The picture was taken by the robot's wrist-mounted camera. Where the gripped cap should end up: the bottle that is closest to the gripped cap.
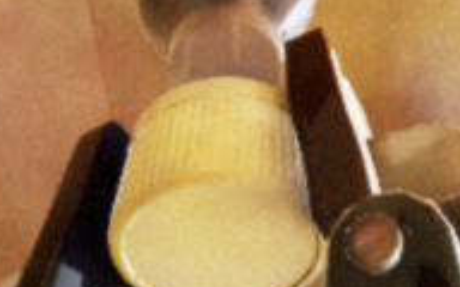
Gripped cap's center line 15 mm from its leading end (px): (225, 225)
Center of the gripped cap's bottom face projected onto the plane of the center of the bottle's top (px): (225, 109)
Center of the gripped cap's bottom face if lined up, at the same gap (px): (235, 160)
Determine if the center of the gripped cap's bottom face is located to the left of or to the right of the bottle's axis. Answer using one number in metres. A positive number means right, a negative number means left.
-0.002
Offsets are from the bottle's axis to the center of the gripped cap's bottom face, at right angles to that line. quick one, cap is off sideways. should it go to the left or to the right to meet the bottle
to the right
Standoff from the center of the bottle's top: 0.012 m
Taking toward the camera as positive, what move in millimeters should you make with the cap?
-2 mm
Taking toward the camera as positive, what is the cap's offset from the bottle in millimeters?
2 mm
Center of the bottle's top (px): (233, 116)
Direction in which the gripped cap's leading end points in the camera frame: [-0.04, -0.51, 0.86]
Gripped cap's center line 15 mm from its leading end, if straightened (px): (227, 226)
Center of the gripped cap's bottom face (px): (226, 153)
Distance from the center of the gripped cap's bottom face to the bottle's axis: 0.003 m
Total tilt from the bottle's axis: 1°
